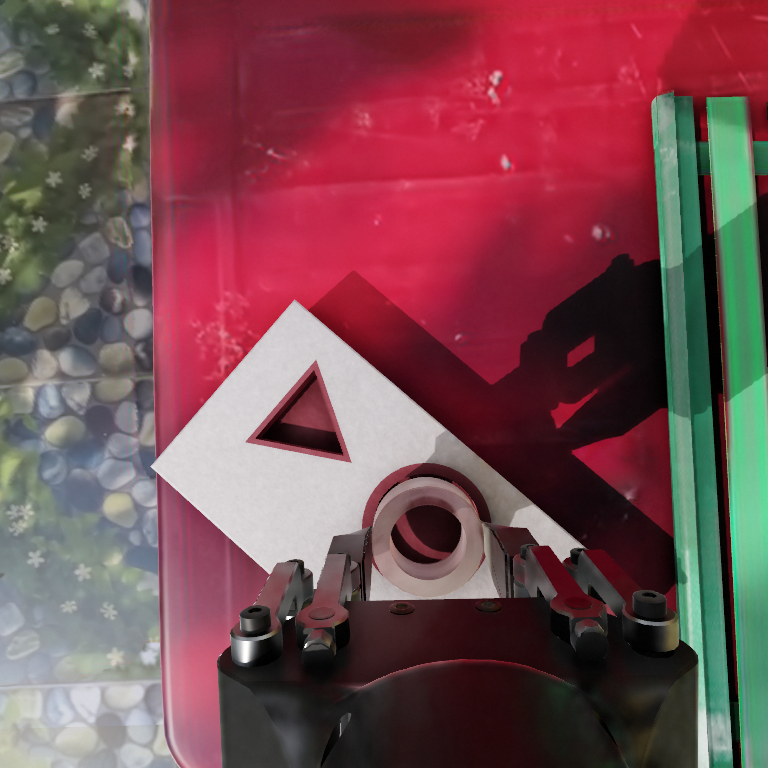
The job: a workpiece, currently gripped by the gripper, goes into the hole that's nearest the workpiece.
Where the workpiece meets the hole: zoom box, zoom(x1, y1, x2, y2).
zoom(310, 420, 530, 640)
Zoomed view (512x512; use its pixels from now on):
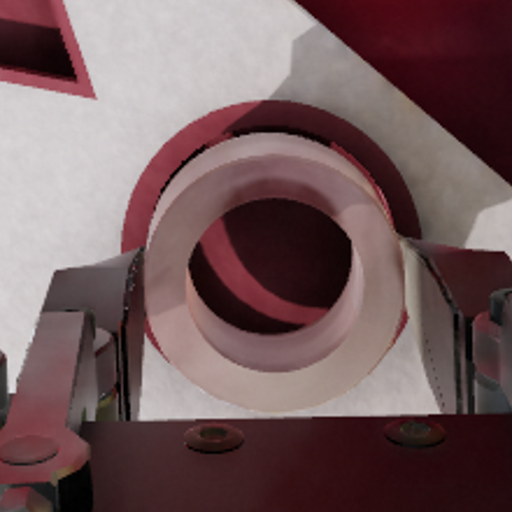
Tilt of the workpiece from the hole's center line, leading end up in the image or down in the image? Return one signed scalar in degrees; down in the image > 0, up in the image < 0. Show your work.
Leading end at (269, 253)
10 mm back along its center line: (272, 272)
If it were straight, that would be at (271, 264)
The difference has a component of 7.7 px down in the image
At about 6.19 px/mm, that's 7.7 / 6.19 = 1.2 mm
Its rear end leans asin(1.2 / 10) = 7° that way, so its leading end points up in the image
Final answer: -7
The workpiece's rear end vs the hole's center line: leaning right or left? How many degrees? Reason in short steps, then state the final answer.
Leading end at (269, 253)
10 mm back along its center line: (272, 272)
If it were straight, that would be at (271, 264)
The difference has a component of 1.6 px right
At about 6.12 px/mm, that's 1.6 / 6.12 = 0.3 mm
Its rear end leans asin(0.3 / 10) = 2° that way, so its leading end points left
Final answer: Right, 2 degrees
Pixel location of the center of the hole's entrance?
(271, 251)
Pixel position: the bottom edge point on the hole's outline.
(271, 379)
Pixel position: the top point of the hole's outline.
(270, 125)
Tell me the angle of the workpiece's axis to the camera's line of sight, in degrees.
18 degrees
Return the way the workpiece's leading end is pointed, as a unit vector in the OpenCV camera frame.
[0.02, -0.06, 1.00]
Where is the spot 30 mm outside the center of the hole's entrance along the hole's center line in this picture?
(275, 287)
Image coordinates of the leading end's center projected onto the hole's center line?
(271, 256)
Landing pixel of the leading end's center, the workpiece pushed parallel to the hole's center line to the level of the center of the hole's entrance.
(269, 249)
